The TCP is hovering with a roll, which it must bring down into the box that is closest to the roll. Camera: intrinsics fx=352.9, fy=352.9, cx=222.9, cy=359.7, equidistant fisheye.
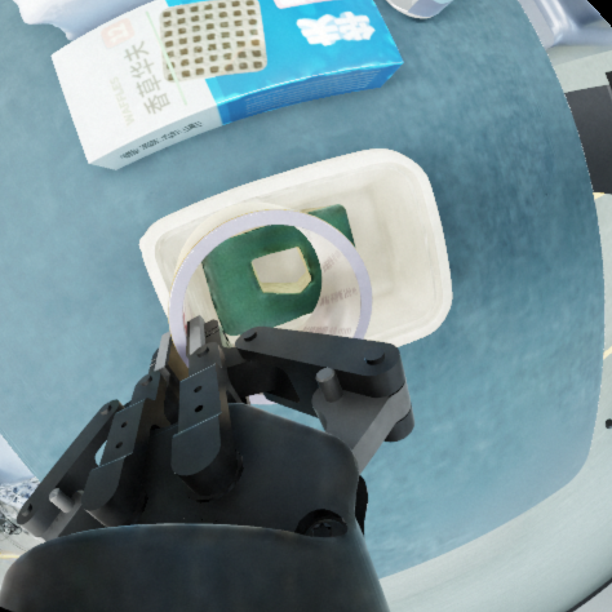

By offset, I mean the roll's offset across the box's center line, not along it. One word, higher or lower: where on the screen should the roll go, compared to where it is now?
higher
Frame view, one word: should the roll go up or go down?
up
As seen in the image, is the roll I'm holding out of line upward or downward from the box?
downward
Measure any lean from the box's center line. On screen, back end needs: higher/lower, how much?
Higher, 4°
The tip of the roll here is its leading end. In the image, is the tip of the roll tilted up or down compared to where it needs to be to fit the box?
up
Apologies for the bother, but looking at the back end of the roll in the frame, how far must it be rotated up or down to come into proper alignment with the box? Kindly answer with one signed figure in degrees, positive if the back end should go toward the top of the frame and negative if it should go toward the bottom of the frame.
+4°
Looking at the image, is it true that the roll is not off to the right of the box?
Yes
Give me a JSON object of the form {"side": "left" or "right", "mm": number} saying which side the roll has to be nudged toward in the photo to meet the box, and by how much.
{"side": "right", "mm": 34}
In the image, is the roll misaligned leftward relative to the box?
Yes
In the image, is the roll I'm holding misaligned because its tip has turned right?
No
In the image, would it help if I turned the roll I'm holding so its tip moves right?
Yes
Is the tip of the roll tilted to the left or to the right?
The tip is tilted to the left.
